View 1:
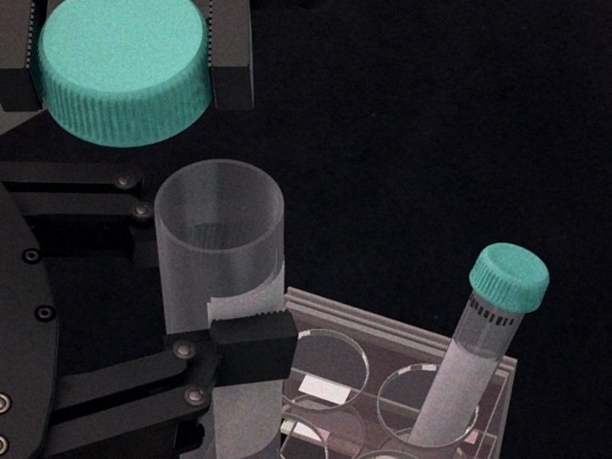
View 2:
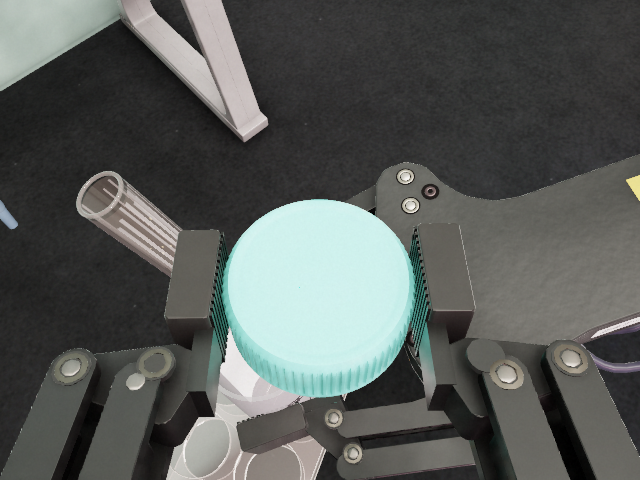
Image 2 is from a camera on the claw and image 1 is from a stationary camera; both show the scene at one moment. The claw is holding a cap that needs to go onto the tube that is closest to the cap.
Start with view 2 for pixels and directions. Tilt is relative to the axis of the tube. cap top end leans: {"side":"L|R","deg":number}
{"side":"R","deg":2}
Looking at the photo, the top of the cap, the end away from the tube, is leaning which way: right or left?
right
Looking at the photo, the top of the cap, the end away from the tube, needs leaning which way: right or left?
left
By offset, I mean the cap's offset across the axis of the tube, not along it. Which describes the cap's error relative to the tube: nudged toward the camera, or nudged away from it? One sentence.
It's nudged toward the camera.
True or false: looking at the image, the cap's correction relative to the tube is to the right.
False
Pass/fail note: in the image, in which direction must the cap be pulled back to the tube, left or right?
Left
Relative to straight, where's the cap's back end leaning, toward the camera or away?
It's leaning away from the camera.
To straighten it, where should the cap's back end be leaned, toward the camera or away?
It should be leaned toward the camera.
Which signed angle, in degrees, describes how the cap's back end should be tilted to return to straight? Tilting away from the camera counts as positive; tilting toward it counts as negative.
-3°
